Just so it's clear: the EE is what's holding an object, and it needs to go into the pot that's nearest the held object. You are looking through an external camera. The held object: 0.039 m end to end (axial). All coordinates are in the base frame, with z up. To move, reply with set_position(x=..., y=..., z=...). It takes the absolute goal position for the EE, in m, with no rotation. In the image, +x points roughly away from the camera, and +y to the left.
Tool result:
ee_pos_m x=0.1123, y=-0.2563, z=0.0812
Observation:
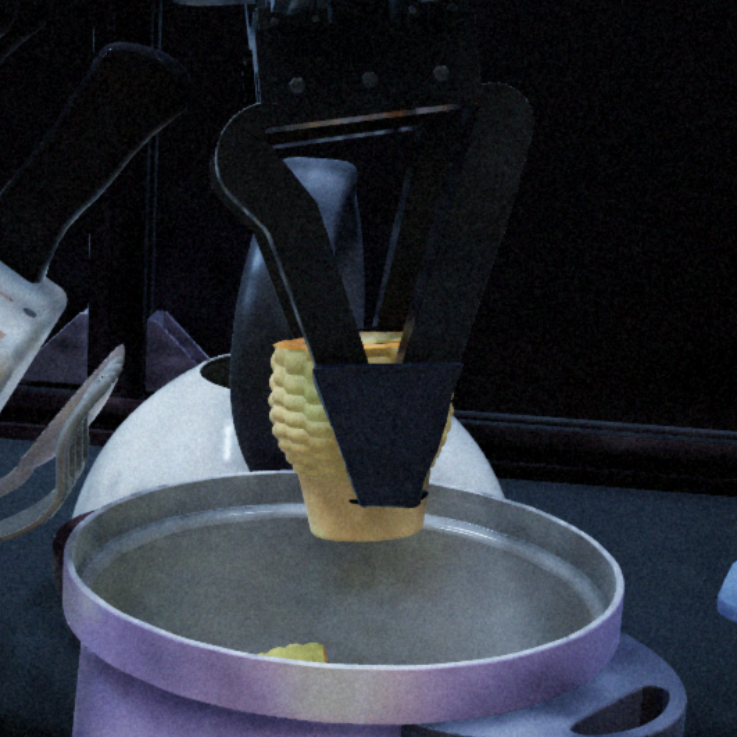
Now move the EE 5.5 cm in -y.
set_position(x=0.1123, y=-0.3113, z=0.0812)

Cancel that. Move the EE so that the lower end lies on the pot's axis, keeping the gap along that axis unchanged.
set_position(x=0.1157, y=-0.2517, z=0.0812)
